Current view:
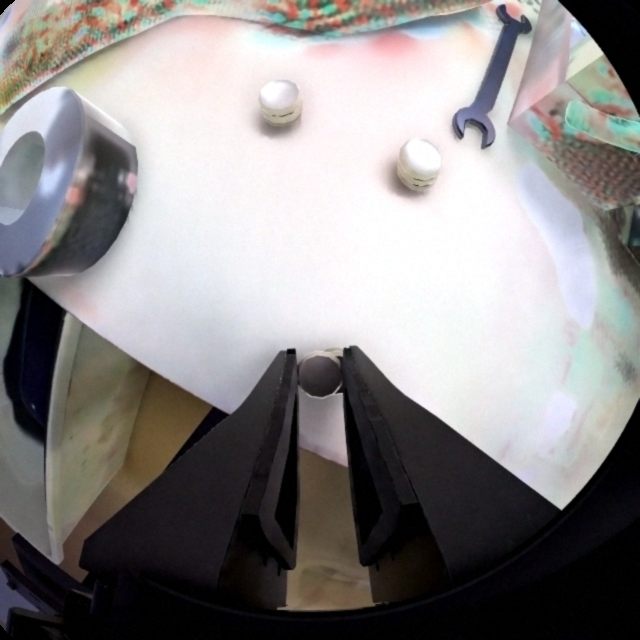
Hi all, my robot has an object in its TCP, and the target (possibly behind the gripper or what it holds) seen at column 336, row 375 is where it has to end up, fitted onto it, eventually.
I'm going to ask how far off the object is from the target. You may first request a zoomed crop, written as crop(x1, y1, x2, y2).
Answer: crop(250, 310, 400, 460)
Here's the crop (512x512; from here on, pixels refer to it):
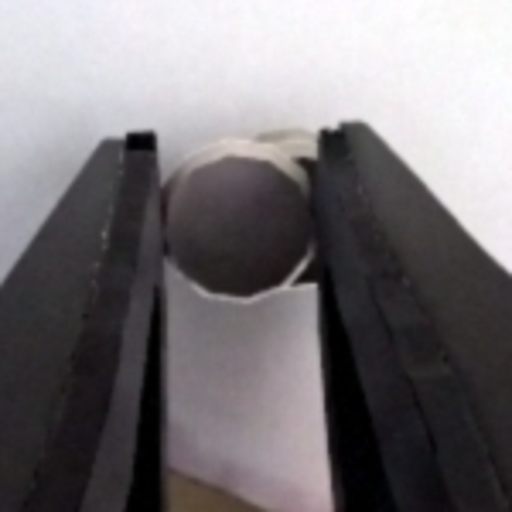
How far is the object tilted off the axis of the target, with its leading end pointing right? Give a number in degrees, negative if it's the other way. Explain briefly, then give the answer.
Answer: Leading end at (237,216)
10 mm back along its center line: (240,242)
If it were straight, that would be at (238,249)
The difference has a component of 2.1 px right
At about 10.98 px/mm, that's 2.1 / 10.98 = 0.2 mm
Its rear end leans asin(0.2 / 10) = 1° that way, so its leading end points left
Answer: -1
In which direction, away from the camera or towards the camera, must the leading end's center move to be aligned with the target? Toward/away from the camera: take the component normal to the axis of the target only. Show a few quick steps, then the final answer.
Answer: Leading end at (237,216), target at (296,223)
Gap along the axis ≈ 3.0 mm
Pushed straight on, it lands at (237,207)
Its miss has a component of 22.6 px towards the camera
Scale that way ≈ 9.16 px/mm
Offset = 22.6 / 9.16 = 2.5 mm
Answer: Away
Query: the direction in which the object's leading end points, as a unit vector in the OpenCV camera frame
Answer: [-0.02, -0.07, 1.00]
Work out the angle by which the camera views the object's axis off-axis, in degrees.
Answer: 14
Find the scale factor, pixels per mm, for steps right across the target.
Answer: 9.6
